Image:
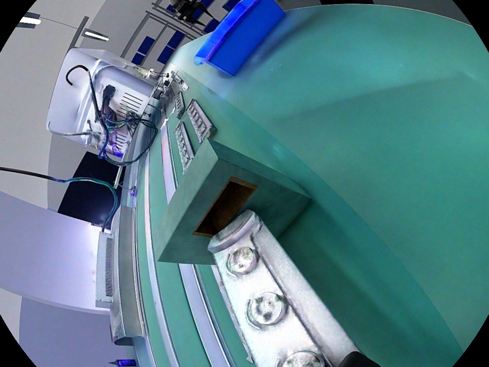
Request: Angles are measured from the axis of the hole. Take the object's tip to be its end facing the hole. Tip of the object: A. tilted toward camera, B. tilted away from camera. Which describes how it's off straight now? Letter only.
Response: B
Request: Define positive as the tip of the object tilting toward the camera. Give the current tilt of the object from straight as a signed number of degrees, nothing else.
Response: -13
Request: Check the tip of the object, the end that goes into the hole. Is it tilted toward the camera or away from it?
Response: Away from it
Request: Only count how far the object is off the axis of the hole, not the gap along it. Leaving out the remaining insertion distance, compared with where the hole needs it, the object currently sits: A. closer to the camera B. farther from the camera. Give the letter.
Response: B
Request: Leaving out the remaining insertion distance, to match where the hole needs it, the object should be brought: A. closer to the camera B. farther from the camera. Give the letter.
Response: A
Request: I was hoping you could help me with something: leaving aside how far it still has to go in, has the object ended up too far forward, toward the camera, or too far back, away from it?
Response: back
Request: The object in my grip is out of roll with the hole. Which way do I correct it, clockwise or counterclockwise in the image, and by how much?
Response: Counterclockwise, by 23°.
